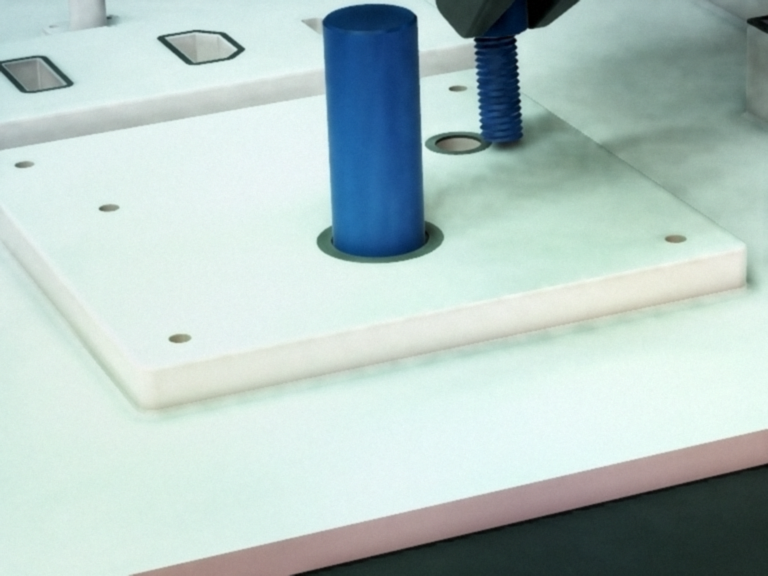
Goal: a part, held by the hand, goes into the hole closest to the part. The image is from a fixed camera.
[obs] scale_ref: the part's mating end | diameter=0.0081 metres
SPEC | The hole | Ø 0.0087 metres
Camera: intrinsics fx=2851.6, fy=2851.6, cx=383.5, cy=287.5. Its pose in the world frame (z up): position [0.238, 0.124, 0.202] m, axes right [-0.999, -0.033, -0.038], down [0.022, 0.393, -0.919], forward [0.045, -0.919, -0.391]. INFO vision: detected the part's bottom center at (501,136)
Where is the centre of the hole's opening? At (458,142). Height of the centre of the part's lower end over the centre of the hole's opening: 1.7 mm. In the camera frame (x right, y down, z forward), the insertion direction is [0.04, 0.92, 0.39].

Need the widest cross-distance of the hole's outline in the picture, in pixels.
46 px
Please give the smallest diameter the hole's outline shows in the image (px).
16 px
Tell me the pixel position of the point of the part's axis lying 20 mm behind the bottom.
(494,32)
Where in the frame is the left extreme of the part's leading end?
(480,138)
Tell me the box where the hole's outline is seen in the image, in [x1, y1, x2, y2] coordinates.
[435, 135, 481, 150]
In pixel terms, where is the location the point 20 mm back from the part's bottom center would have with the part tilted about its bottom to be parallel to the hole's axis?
(499,35)
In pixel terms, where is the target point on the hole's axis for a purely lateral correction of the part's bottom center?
(458,134)
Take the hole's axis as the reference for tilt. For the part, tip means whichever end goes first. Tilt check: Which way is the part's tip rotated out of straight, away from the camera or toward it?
The tip is rotated 7° toward the camera.
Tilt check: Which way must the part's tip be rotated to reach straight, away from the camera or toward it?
The tip must be rotated 7° away from the camera.
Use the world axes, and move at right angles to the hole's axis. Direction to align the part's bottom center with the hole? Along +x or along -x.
+x
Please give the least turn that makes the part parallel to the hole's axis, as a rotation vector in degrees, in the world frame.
[-7, -3, 0]
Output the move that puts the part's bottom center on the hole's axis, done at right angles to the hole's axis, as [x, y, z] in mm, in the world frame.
[8.3, -2.0, 0.0]
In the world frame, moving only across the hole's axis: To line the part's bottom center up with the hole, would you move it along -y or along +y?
-y
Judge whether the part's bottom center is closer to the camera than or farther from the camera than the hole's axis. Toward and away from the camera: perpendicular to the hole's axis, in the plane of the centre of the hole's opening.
closer
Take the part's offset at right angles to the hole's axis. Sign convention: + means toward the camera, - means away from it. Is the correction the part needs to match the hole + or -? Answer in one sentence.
The correction is -.
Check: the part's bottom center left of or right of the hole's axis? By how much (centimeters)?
right, 0.83 cm
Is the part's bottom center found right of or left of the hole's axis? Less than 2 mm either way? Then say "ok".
right
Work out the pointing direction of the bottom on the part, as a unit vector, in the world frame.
[-0.04, 0.11, -0.99]
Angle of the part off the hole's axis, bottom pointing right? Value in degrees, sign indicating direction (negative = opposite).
+2
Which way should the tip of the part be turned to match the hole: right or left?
Left
